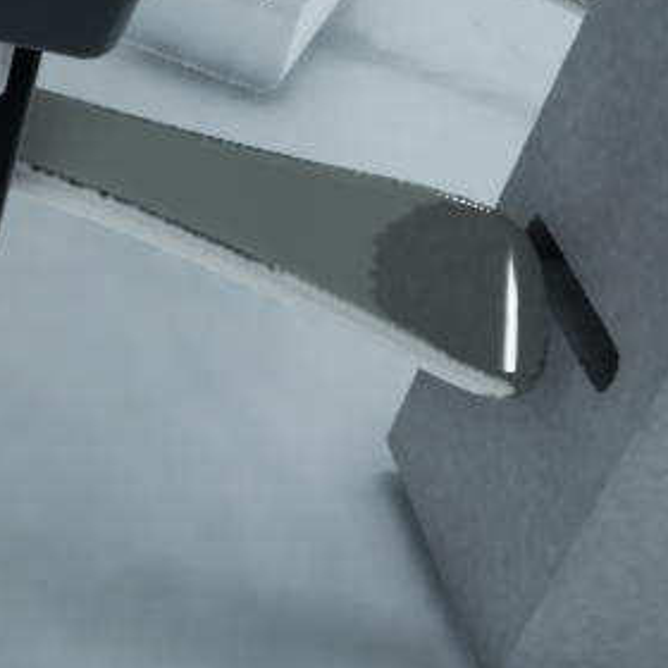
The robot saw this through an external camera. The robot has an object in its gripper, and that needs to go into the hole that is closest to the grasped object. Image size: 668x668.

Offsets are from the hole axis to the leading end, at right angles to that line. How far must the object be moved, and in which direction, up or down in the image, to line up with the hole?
1.9 mm up
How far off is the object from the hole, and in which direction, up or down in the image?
1.9 mm down
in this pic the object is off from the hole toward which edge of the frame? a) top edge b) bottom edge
b
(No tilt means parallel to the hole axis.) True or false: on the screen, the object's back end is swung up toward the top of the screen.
True
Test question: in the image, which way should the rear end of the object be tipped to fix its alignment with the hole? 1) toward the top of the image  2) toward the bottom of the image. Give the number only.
2
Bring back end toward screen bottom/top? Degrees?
Toward screen bottom, 8°
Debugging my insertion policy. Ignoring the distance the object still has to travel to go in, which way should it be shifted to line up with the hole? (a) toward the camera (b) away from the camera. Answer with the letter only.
b
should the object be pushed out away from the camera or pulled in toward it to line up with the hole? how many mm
pushed out away from the camera, 1.3 mm
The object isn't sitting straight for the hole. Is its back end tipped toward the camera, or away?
Away
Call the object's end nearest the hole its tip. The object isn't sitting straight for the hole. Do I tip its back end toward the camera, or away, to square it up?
Toward
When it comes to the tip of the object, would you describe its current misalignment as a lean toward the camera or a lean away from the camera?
Toward
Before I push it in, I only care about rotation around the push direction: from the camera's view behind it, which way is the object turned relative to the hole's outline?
Clockwise
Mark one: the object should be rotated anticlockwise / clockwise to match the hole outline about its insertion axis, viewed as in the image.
anticlockwise
